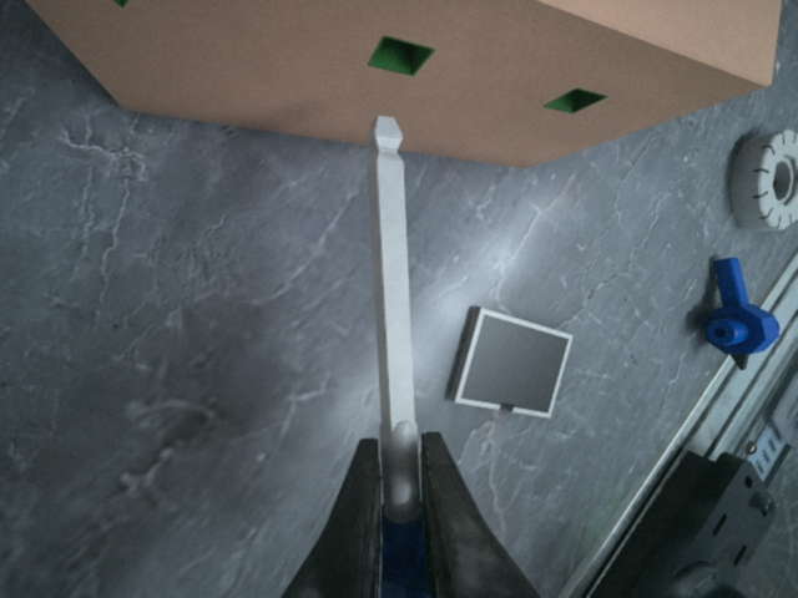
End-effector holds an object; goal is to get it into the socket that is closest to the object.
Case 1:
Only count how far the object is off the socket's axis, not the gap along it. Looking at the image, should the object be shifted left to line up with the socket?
No

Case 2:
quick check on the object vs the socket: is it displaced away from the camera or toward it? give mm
away from the camera, 4.8 mm

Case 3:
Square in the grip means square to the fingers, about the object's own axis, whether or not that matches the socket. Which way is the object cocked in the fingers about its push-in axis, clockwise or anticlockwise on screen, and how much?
clockwise, 22°

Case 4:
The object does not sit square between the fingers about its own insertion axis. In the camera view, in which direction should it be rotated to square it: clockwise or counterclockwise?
Counterclockwise

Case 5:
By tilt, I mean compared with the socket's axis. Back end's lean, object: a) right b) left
a

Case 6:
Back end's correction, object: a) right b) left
b
